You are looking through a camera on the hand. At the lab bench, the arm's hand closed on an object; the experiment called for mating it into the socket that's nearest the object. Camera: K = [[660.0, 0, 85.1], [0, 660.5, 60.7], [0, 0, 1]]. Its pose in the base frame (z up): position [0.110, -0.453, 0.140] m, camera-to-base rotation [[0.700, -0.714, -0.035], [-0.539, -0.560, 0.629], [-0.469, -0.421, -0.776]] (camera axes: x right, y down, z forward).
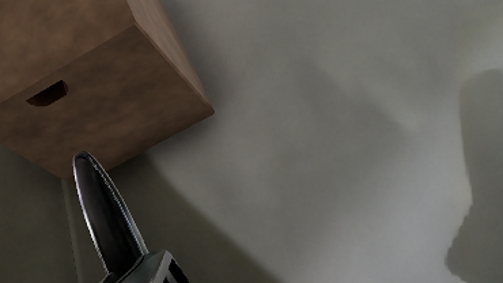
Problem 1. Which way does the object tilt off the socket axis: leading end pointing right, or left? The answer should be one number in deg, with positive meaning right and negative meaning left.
-5.5
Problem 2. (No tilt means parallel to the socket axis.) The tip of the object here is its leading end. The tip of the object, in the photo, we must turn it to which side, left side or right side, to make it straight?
right
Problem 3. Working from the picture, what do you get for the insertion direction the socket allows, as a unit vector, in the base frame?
[0.33, 0.94, 0.00]
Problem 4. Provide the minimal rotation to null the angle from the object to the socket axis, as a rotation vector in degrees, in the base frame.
[-15, 5, 0]
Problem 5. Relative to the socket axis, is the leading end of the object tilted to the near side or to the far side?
near side
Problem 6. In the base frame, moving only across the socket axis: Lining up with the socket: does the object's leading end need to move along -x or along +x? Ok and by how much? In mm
-x, 5.2 mm
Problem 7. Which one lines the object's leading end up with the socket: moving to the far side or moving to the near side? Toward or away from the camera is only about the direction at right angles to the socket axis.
far side
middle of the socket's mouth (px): (50, 95)
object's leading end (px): (82, 153)
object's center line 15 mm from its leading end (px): (118, 237)
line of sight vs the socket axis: 56.2 deg
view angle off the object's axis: 77.3 deg
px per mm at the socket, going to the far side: 2.8
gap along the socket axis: 19.2 mm
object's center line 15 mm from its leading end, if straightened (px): (109, 234)
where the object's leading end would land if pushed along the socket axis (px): (54, 66)
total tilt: 16.3 deg
